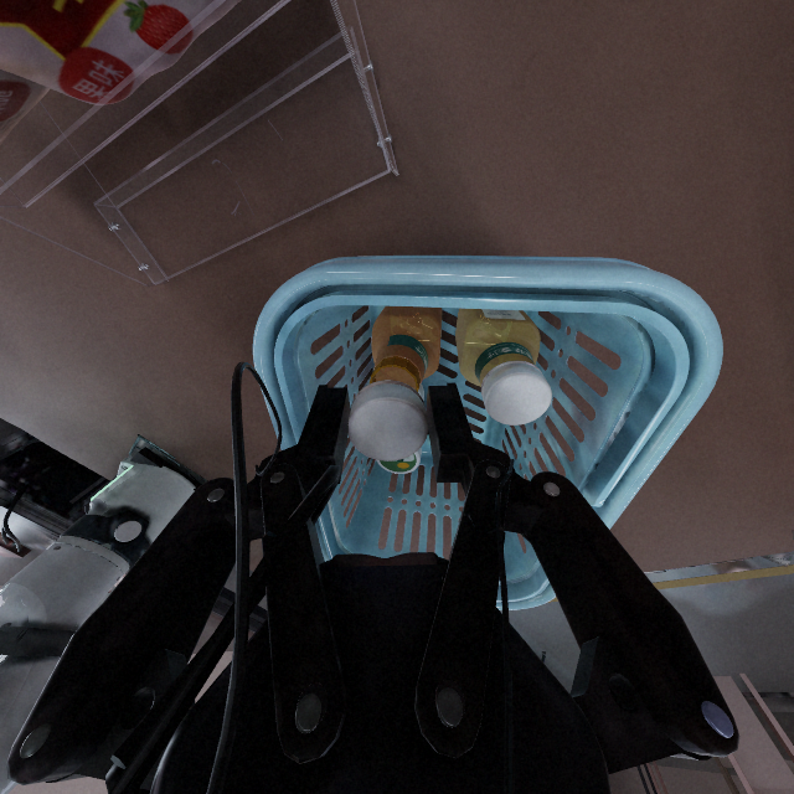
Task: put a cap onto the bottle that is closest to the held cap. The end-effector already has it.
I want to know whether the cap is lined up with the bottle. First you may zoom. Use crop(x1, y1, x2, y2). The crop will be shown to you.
crop(340, 330, 500, 490)
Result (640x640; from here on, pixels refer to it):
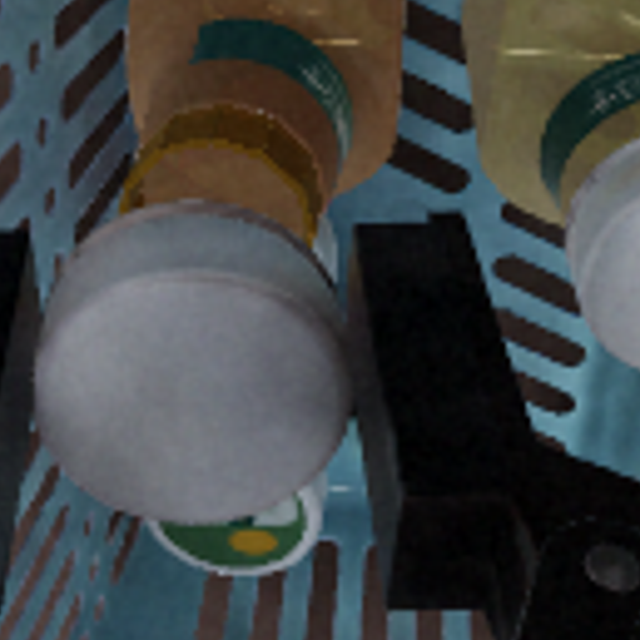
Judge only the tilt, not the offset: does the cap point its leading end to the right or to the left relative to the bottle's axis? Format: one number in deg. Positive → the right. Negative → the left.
-8.8
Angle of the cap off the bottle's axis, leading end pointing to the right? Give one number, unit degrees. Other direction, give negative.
-8.8
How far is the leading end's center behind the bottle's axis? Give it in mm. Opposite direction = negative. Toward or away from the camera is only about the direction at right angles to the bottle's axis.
-6.4
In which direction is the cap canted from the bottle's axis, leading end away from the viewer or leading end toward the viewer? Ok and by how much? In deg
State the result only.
Away, 4.1 degrees
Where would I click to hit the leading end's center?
(193,329)
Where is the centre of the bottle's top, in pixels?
(215,229)
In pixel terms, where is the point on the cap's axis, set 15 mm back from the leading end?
(192,401)
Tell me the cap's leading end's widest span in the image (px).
296 px
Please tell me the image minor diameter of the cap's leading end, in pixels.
244 px
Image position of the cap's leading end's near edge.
(231,202)
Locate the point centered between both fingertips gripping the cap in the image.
(193,263)
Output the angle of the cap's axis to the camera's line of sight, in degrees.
34.6 degrees
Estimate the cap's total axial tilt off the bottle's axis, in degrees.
9.7 degrees
